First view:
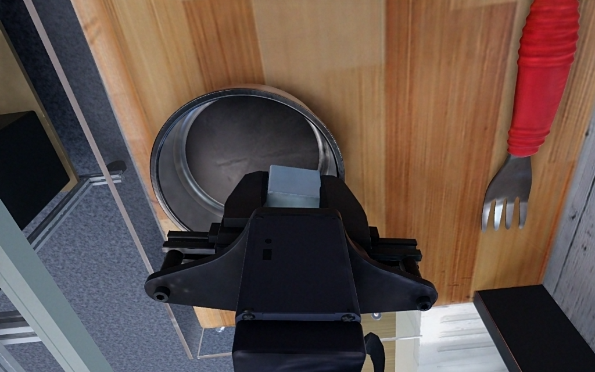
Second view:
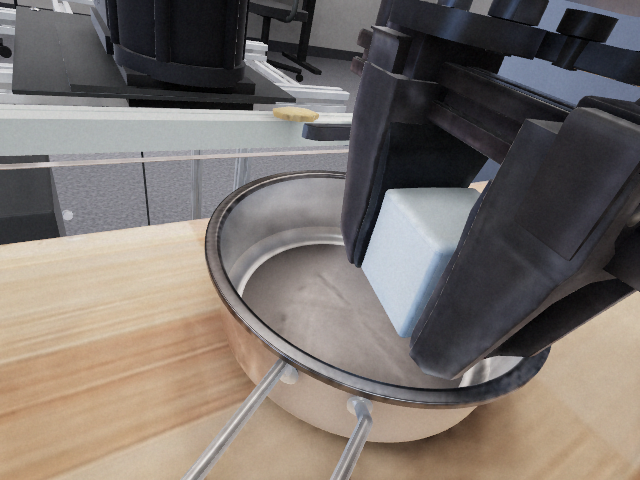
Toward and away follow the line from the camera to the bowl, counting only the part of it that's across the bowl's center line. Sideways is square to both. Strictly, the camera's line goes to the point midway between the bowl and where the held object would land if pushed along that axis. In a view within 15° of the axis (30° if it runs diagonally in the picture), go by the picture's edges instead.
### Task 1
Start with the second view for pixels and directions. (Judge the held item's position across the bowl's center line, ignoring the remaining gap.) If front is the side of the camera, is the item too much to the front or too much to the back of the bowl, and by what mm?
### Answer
Too much to the front, 15 mm.

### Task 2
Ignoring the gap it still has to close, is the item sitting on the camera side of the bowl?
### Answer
Yes

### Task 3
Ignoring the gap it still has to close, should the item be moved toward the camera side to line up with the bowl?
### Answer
No

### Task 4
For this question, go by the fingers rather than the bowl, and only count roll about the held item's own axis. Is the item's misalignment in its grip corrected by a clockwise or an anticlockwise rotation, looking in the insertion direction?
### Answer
Anticlockwise

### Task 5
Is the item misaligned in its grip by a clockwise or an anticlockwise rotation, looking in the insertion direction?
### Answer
Clockwise

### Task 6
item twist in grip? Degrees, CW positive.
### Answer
+5°

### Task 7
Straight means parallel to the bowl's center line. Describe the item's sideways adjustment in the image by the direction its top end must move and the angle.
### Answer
Right, 2°

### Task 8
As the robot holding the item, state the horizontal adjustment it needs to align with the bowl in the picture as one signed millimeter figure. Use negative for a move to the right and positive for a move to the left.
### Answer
+15 mm
